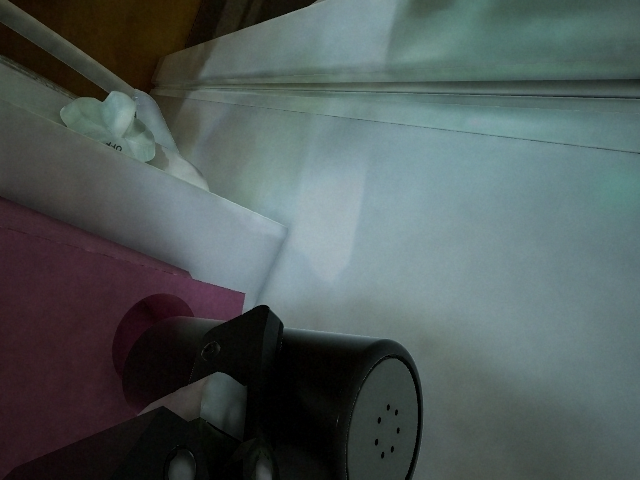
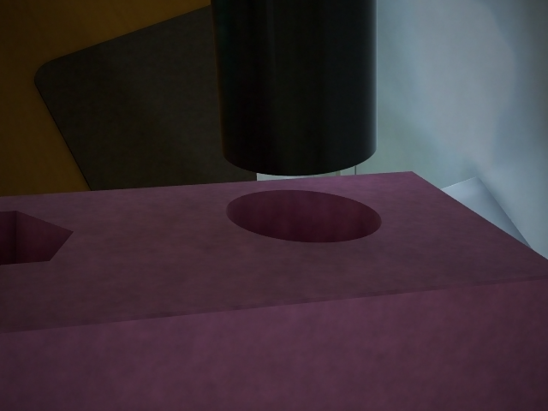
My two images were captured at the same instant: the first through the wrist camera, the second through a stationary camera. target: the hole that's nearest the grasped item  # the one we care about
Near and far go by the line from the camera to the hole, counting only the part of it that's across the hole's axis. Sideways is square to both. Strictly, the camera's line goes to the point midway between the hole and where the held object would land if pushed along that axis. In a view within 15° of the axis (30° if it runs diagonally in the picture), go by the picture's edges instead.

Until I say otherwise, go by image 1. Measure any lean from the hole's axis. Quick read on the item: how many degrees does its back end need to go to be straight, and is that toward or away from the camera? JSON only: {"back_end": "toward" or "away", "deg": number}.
{"back_end": "away", "deg": 7.1}
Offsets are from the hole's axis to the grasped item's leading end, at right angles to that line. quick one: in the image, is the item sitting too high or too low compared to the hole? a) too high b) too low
b
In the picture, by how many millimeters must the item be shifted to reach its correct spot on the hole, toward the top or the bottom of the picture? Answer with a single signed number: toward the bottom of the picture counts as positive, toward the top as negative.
-8.5 mm
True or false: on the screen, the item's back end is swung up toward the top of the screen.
False
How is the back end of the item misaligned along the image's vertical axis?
Tilted down
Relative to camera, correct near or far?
Far
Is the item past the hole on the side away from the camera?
No
